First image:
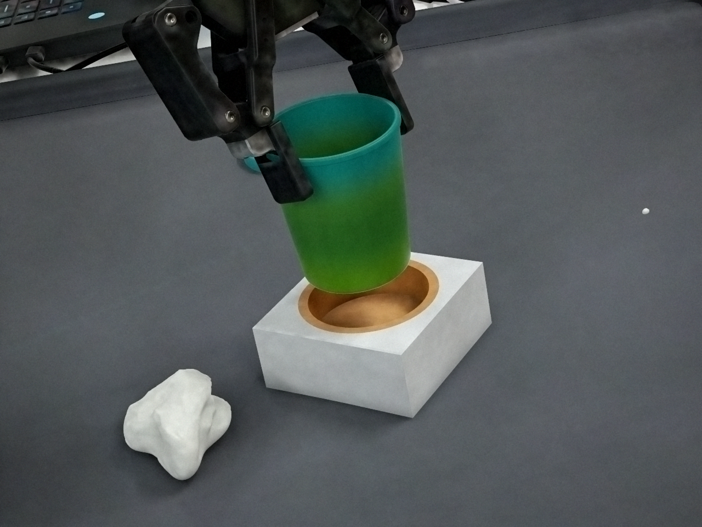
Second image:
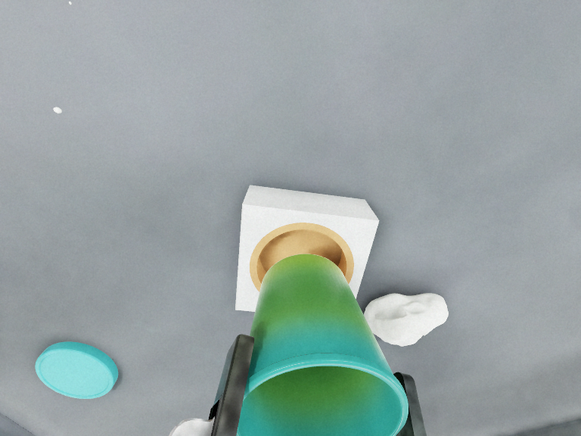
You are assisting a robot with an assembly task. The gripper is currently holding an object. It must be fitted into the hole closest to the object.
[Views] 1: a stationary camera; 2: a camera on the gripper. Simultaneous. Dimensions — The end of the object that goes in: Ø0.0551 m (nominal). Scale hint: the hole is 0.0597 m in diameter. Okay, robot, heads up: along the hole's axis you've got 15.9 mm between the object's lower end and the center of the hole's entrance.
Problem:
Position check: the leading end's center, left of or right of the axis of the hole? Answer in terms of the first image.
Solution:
Left
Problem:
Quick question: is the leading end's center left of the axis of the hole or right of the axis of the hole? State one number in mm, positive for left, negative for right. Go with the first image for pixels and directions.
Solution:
2
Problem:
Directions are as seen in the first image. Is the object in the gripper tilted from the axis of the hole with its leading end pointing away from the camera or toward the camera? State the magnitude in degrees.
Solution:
Away, 1 deg
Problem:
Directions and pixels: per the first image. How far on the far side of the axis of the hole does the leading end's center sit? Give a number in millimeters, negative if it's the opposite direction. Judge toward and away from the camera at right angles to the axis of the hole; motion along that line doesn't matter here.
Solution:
1
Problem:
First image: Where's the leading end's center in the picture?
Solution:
(357, 266)
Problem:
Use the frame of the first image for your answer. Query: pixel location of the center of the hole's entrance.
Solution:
(368, 293)
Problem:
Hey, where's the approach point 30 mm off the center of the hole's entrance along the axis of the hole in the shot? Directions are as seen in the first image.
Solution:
(357, 240)
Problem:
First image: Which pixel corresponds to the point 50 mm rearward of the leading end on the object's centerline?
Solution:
(339, 175)
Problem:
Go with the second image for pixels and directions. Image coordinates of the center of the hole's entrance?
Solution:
(301, 269)
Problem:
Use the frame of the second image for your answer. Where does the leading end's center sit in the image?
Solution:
(303, 287)
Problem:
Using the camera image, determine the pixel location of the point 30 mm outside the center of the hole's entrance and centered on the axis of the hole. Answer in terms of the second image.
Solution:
(304, 300)
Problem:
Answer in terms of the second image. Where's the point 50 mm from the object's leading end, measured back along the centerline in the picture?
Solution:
(311, 359)
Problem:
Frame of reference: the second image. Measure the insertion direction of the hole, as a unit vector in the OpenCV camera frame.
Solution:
[-0.01, -0.43, 0.90]
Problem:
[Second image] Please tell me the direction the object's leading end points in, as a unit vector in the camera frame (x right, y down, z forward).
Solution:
[-0.03, -0.43, 0.90]
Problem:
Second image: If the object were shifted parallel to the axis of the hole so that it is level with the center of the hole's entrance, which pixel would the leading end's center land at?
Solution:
(302, 272)
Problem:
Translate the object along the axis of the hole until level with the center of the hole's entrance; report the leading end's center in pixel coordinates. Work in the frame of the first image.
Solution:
(363, 293)
